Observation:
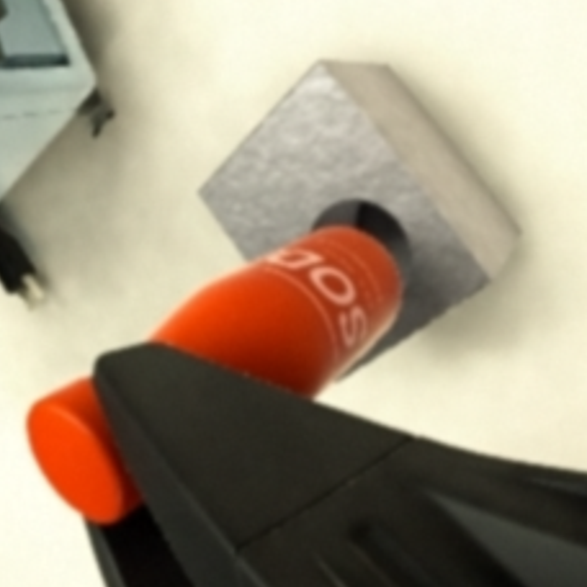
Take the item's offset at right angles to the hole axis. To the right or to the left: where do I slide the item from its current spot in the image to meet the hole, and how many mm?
To the left, 6.4 mm

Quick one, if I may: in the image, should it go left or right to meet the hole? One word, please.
left

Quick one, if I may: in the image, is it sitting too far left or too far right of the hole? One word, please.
right
